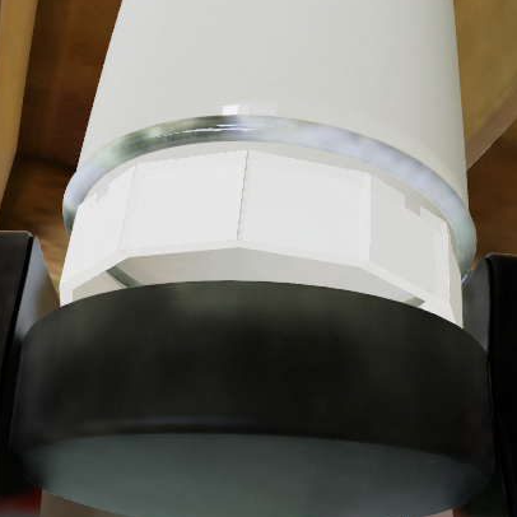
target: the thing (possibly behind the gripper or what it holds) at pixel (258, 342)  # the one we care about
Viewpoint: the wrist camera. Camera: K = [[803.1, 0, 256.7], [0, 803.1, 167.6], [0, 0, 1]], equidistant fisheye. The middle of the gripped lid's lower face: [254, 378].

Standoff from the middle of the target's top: 0.0035 m
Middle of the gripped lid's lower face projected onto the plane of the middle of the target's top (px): [257, 349]
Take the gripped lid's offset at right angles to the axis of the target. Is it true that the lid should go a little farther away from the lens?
No
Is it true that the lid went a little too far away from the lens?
Yes
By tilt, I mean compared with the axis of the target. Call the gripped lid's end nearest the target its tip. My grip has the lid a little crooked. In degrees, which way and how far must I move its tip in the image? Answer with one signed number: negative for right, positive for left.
-4°
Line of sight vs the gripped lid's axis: 70°
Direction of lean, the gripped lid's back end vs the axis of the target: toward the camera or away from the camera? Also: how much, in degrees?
1° away
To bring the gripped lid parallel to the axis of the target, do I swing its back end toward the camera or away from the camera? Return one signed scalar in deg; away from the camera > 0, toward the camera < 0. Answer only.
-1
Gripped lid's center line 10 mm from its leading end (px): [251, 466]
